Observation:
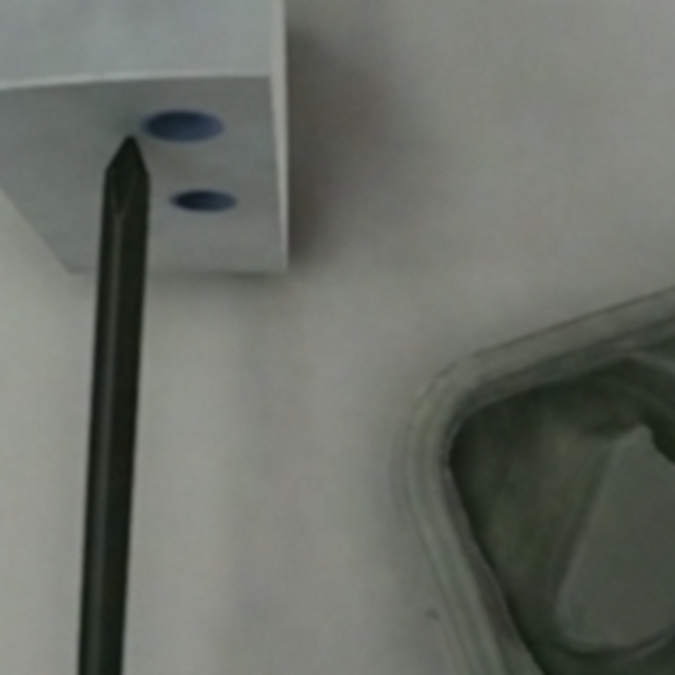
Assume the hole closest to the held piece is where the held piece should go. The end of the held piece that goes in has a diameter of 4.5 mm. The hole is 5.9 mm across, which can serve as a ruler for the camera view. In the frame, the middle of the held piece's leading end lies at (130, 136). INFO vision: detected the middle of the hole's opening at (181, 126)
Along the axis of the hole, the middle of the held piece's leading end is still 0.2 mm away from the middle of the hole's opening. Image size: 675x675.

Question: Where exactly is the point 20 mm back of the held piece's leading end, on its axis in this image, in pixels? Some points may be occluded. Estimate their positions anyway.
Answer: (117, 351)

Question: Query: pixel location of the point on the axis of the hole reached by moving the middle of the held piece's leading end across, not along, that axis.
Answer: (181, 128)

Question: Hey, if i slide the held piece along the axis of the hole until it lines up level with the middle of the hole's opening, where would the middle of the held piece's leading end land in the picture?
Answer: (130, 134)

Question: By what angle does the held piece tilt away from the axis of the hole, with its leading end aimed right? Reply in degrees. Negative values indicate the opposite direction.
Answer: 2

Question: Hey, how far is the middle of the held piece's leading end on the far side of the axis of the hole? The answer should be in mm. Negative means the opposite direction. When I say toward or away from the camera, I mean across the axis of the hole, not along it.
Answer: 2.1

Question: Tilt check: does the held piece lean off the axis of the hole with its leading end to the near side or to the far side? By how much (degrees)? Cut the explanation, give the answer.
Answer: 8° to the near side

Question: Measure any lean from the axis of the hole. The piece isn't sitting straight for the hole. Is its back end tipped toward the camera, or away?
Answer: Away
